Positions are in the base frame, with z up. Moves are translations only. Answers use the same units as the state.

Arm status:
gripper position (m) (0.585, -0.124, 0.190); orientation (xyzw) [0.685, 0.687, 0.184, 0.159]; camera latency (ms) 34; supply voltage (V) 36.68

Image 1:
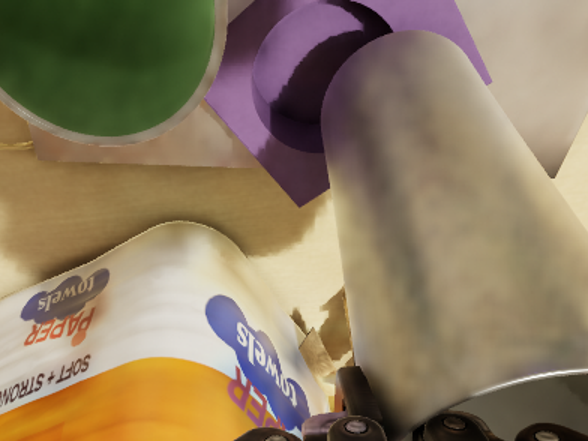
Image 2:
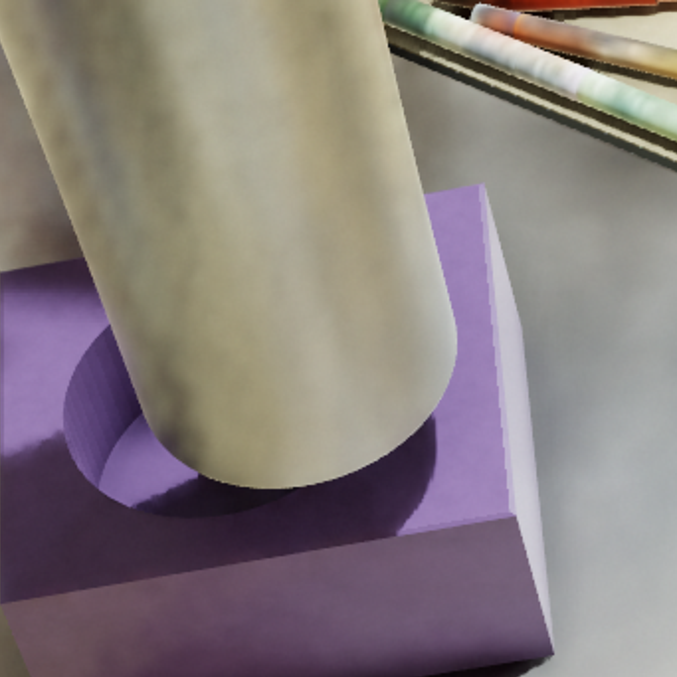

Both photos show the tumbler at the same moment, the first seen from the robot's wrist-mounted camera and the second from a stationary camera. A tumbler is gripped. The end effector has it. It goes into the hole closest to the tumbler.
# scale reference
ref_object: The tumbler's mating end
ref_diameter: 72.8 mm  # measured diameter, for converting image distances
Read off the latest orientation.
[0.685, 0.687, 0.184, 0.159]

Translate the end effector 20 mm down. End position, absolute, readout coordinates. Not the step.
(0.585, -0.124, 0.170)
